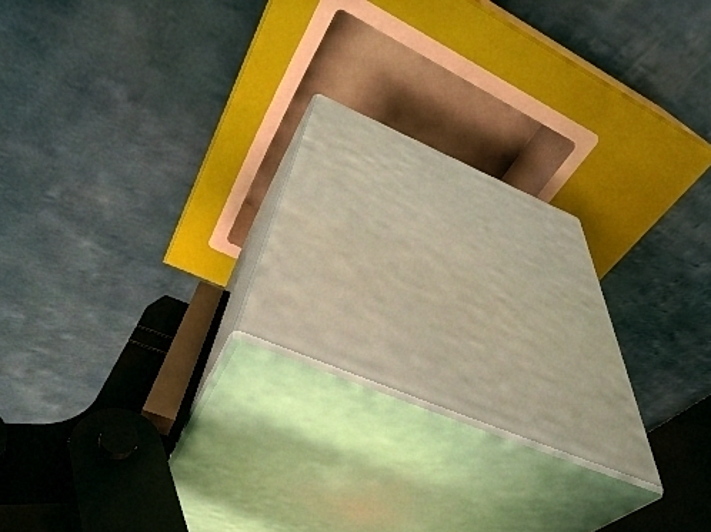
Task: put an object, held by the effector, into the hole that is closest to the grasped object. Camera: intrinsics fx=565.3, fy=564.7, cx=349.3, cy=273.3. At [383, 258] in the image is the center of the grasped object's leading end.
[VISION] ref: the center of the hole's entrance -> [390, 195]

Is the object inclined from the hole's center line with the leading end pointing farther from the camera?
no

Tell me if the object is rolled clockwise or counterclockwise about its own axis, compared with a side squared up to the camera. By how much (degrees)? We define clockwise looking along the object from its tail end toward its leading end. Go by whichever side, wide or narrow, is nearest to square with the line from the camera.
23° clockwise

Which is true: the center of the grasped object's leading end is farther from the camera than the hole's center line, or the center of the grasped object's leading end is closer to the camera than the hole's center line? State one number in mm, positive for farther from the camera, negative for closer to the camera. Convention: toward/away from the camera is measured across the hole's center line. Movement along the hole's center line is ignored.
10.0

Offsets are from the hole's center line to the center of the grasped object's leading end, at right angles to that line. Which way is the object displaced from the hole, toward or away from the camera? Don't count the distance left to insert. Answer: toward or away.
away

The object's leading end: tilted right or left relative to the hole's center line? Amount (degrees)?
6° right

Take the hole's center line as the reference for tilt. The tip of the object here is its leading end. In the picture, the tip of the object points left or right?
right

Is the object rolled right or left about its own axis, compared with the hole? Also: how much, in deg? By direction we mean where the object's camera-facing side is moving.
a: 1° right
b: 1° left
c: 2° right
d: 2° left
d

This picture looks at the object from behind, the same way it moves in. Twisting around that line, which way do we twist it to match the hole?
Clockwise.
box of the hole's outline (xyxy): [224, 5, 578, 329]
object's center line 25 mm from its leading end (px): [376, 327]
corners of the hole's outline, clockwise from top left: [334, 5], [578, 144], [429, 329], [224, 241]
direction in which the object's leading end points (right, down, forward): [0.10, -0.67, 0.73]

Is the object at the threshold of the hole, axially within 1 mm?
no
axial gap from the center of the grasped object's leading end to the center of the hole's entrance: 17.0 mm
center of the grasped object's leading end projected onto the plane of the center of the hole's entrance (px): [381, 227]
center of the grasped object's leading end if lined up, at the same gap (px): [393, 225]
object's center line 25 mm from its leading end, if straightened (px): [386, 317]
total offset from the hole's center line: 10.6 mm
